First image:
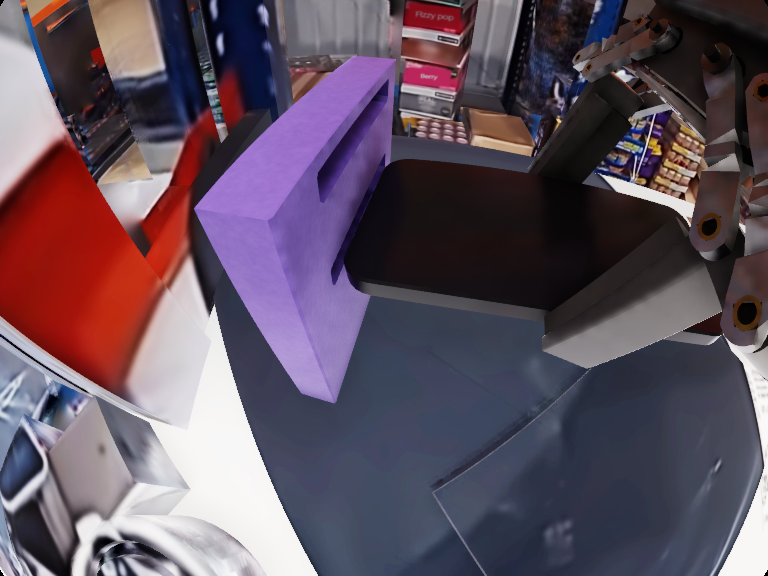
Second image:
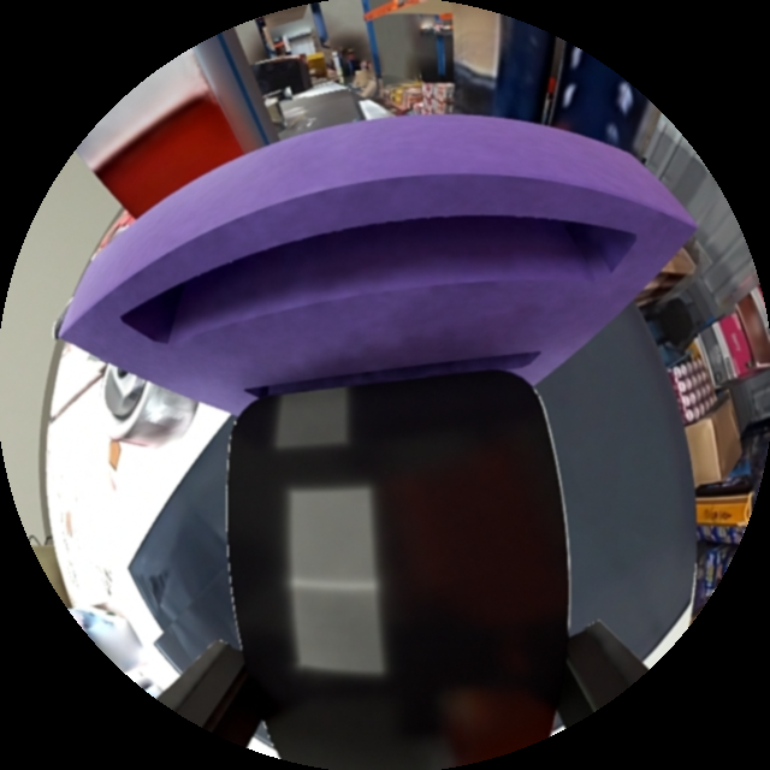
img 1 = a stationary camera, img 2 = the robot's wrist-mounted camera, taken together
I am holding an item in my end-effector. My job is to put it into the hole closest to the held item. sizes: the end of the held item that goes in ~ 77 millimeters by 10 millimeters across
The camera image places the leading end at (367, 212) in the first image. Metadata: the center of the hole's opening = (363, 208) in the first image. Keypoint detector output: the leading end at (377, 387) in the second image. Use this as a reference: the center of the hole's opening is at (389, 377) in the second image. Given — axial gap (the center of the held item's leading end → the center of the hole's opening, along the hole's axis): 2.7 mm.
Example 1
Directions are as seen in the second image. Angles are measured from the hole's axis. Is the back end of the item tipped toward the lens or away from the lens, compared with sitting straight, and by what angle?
Toward the lens, 7.1°

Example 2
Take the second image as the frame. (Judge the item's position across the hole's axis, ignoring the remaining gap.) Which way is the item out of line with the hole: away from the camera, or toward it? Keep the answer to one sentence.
It is out of line toward the camera.

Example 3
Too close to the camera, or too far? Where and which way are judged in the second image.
Too close.

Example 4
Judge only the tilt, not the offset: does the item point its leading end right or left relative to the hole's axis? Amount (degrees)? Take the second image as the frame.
Right, 0.9°

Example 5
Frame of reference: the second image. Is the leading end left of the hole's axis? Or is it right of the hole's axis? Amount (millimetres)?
Left, 3.1 mm

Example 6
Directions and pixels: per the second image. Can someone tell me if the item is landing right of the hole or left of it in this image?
It's landing left of it.

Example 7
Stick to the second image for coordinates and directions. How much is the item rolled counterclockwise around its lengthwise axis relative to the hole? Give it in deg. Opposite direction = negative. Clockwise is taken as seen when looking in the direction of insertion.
-0.4
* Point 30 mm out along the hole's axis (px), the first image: (431, 222)
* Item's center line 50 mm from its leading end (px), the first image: (487, 226)
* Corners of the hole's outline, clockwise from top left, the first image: (385, 151), (384, 170), (333, 289), (330, 270)
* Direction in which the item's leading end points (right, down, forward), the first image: [-0.96, -0.15, 0.22]
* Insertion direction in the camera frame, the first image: [-0.97, -0.22, 0.11]
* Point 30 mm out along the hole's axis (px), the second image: (401, 500)
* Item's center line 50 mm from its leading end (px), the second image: (393, 601)
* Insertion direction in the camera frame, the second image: [-0.09, -0.95, 0.31]
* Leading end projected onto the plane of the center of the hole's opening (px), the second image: (376, 377)
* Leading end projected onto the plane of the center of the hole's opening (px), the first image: (361, 211)
